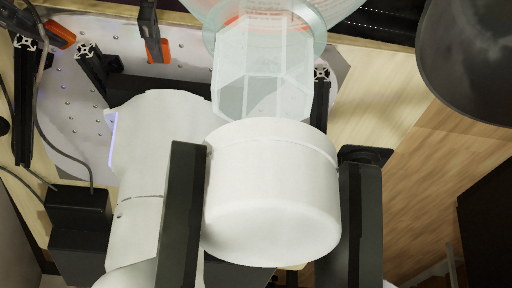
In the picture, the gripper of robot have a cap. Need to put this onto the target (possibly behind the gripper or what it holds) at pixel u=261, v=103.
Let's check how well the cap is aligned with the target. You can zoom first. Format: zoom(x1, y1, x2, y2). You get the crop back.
zoom(120, 10, 390, 280)
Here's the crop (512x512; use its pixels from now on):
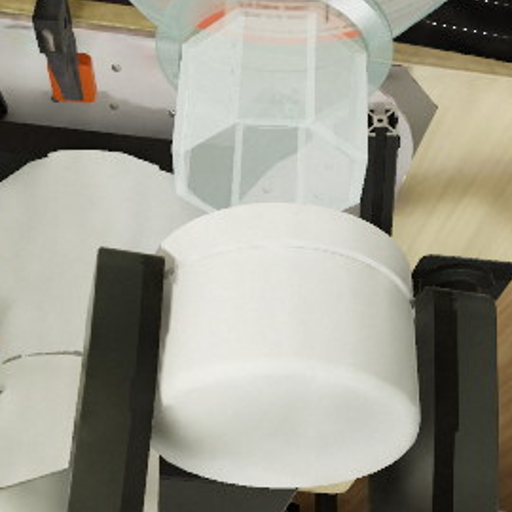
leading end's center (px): (279, 281)
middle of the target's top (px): (269, 176)
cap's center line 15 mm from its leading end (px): (277, 393)
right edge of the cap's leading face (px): (410, 285)
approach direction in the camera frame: [0.04, -0.86, 0.51]
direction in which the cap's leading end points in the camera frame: [0.03, -0.81, 0.58]
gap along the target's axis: 14.9 mm
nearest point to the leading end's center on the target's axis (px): (264, 280)
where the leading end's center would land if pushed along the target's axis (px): (283, 177)
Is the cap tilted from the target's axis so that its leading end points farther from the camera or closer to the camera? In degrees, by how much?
5° farther
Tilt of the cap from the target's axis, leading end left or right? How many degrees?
0°
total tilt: 5°
